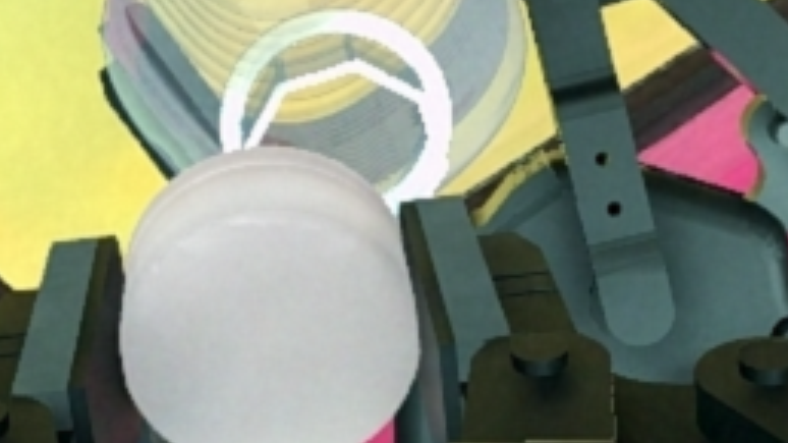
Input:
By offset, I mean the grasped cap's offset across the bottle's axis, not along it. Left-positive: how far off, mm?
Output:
11.6 mm

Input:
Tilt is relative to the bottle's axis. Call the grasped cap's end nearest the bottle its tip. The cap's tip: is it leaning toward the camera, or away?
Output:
toward

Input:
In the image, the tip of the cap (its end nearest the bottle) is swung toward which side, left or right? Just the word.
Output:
right

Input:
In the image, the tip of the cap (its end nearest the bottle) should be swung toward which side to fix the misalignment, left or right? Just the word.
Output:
left

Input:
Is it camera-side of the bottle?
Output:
No.

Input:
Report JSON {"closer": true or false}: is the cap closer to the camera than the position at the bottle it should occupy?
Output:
{"closer": false}

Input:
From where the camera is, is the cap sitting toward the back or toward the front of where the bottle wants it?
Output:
back
